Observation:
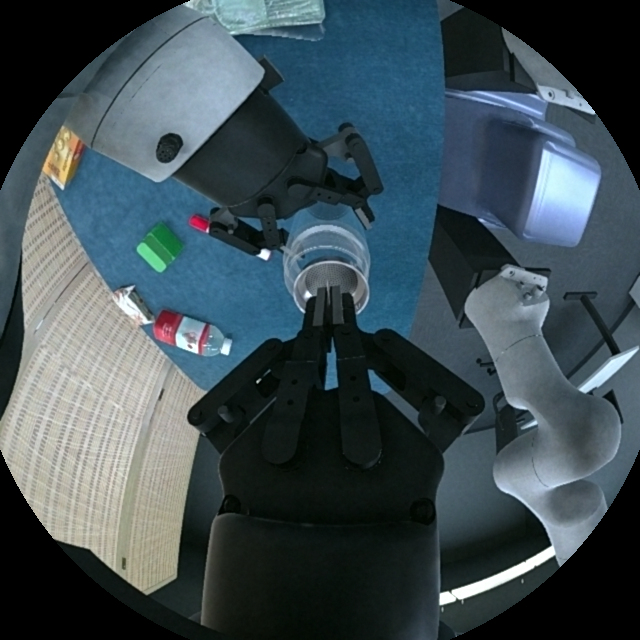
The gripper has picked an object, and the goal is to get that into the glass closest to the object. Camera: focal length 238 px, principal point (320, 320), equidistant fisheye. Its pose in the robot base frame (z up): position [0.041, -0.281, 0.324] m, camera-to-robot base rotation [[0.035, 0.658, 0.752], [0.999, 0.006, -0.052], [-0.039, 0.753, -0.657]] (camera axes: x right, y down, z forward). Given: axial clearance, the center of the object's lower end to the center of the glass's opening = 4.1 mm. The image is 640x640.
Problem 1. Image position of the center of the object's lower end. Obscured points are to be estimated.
(331, 282)
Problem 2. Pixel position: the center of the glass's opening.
(326, 281)
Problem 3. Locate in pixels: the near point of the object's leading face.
(332, 256)
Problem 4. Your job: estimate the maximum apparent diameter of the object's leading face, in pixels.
59
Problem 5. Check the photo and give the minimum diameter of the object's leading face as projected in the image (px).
49
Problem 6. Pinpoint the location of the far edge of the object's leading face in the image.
(330, 305)
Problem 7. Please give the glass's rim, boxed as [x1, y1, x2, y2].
[288, 249, 363, 307]
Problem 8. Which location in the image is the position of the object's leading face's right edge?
(360, 283)
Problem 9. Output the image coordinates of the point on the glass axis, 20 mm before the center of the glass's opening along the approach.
(325, 300)
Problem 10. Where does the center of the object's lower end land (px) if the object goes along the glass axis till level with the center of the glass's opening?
(331, 278)
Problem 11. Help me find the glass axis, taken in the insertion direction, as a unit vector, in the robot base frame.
[0.00, 0.00, -1.00]
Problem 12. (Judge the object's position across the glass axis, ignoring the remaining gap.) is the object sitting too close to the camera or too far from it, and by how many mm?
too close to the camera, 2.3 mm
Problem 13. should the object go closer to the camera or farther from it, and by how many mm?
farther from the camera, 2.3 mm
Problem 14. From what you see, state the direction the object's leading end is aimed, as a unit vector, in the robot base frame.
[0.10, 0.01, -0.99]
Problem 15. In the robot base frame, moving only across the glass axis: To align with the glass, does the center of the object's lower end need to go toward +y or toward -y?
-y
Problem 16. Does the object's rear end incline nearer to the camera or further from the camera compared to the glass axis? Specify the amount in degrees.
6° nearer
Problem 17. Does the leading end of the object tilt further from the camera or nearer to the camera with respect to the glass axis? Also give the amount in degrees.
6° further
